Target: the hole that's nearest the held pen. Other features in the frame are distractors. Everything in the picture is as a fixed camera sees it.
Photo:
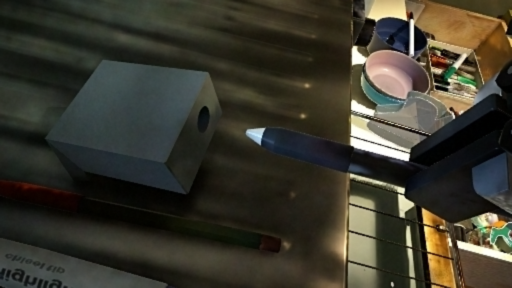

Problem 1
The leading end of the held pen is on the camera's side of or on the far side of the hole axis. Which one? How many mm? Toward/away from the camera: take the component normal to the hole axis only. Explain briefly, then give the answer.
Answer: Leading end at [246, 132], hole at [203, 119]
Gap along the axis ≈ 20.1 mm
Pushed straight in, it lands at [203, 125]
Its miss has a component of 0.6 px away from the camera
Scale that way ≈ 0.95 px/mm
Offset = 0.6 / 0.95 = 0.6 mm
Answer: far side, 0.6 mm

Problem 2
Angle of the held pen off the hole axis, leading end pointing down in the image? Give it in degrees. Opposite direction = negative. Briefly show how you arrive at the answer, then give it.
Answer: Leading end at [246, 132]
50 mm back along its center line: [366, 164]
If it were straight, that would be at [369, 152]
The difference has a component of 12.2 px down in the image
At about 2.6 px/mm, that's 12.2 / 2.6 = 4.7 mm
Its back end leans asin(4.7 / 50) = 5° that way, so its leading end points up in the image
Answer: -5
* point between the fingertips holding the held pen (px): [430, 185]
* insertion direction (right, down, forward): [-0.95, -0.16, 0.25]
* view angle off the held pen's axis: 72°
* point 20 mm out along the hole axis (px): [246, 126]
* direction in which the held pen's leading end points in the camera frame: [-0.93, -0.26, 0.27]
